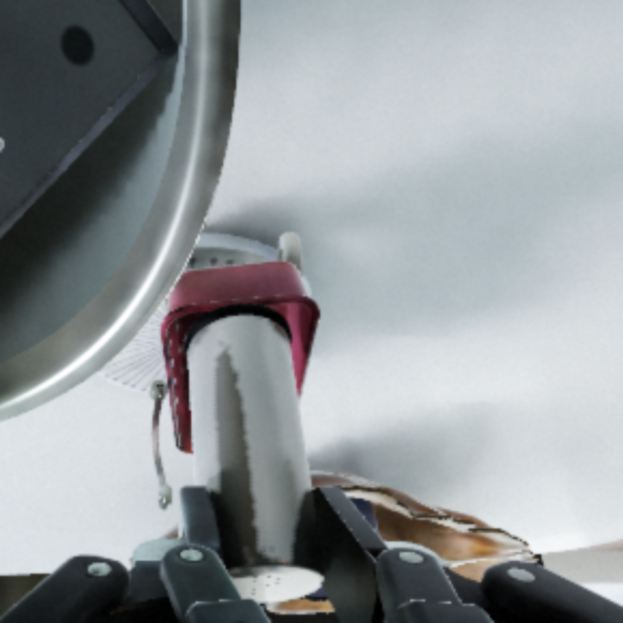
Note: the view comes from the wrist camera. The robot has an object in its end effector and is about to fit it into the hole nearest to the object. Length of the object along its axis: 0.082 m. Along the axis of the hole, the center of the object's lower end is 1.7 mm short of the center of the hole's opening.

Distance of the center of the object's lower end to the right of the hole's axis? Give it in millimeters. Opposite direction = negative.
2.1
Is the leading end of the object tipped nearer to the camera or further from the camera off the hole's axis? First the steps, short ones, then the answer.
Leading end at (237, 339)
50 mm back along its center line: (251, 476)
If it were straight, that would be at (252, 482)
The difference has a component of 5.1 px nearer to the camera
At about 1.38 px/mm, that's 5.1 / 1.38 = 3.7 mm
Its back end leans asin(3.7 / 50) = 4° that way, so its leading end points further from the camera
So: further
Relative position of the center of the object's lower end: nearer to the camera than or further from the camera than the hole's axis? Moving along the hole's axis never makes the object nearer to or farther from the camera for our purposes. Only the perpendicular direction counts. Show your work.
Leading end at (237, 339), hole at (236, 392)
Gap along the axis ≈ 1.7 mm
Pushed straight in, it lands at (236, 335)
Its miss has a component of 56.1 px nearer to the camera
Scale that way ≈ 1.6 px/mm
Offset = 56.1 / 1.6 = 35.1 mm
So: nearer
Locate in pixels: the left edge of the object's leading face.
(184, 346)
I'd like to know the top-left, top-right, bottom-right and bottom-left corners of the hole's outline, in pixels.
(166, 315), (317, 301), (285, 445), (182, 453)
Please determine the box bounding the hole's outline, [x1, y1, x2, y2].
[166, 301, 317, 453]
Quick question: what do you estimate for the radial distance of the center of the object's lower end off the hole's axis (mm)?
35.0
